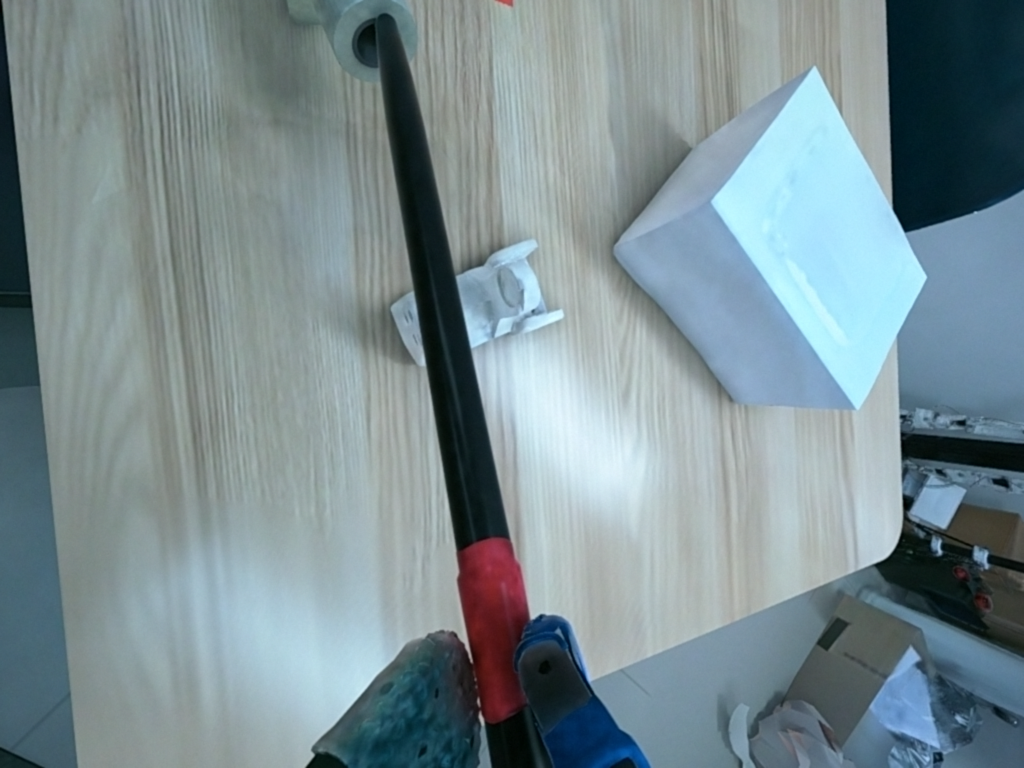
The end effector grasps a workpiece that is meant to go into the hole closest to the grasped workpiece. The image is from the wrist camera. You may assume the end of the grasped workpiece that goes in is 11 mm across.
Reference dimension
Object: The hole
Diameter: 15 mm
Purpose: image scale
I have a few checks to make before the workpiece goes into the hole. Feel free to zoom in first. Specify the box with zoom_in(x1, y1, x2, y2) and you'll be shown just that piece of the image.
zoom_in(290, 0, 450, 160)
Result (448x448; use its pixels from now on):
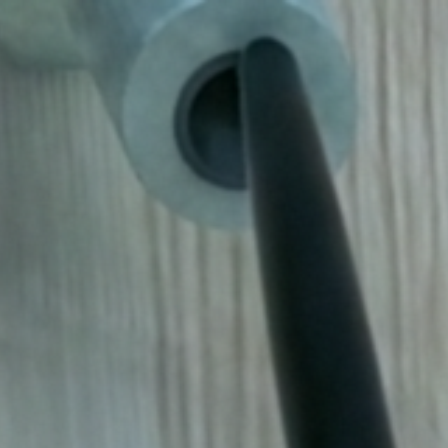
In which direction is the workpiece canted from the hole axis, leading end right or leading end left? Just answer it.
right
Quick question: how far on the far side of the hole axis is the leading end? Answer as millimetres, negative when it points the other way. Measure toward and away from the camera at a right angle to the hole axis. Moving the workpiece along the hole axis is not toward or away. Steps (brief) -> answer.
Leading end at (268, 60), hole at (244, 124)
Gap along the axis ≈ 0.5 mm
Pushed straight in, it lands at (266, 56)
Its miss has a component of 50.0 px to the near side
Scale that way ≈ 7.82 px/mm
Offset = 50.0 / 7.82 = 6.4 mm
Final answer: -6.4
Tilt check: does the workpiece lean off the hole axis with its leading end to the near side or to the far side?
far side
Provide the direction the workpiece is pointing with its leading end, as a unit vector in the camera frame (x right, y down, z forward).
[-0.22, -0.92, 0.31]
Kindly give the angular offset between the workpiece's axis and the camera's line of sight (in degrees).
28
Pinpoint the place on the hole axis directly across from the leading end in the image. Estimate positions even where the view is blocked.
(246, 127)
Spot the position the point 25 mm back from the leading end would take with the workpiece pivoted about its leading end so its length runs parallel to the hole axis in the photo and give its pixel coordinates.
(346, 237)
